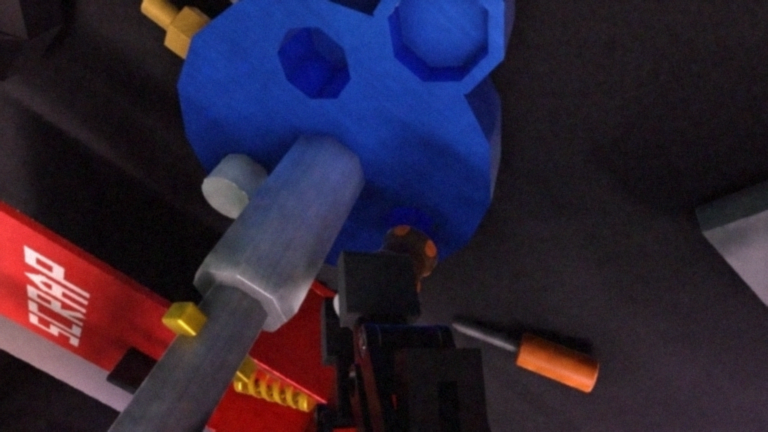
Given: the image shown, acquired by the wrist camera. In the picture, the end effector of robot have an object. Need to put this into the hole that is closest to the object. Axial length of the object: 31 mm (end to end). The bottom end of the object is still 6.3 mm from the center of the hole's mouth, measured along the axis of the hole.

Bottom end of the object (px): (413, 245)

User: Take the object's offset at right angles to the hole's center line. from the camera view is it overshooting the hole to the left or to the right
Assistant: to the right

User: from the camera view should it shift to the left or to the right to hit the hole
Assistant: to the left

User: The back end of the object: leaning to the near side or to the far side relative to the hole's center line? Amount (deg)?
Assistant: 1° to the near side
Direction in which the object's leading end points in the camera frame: [0.49, -0.57, 0.65]
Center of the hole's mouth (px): (410, 229)

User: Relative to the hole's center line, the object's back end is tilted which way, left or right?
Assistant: Left

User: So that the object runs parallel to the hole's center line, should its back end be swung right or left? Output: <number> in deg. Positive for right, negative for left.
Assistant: 12
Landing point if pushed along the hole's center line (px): (418, 231)
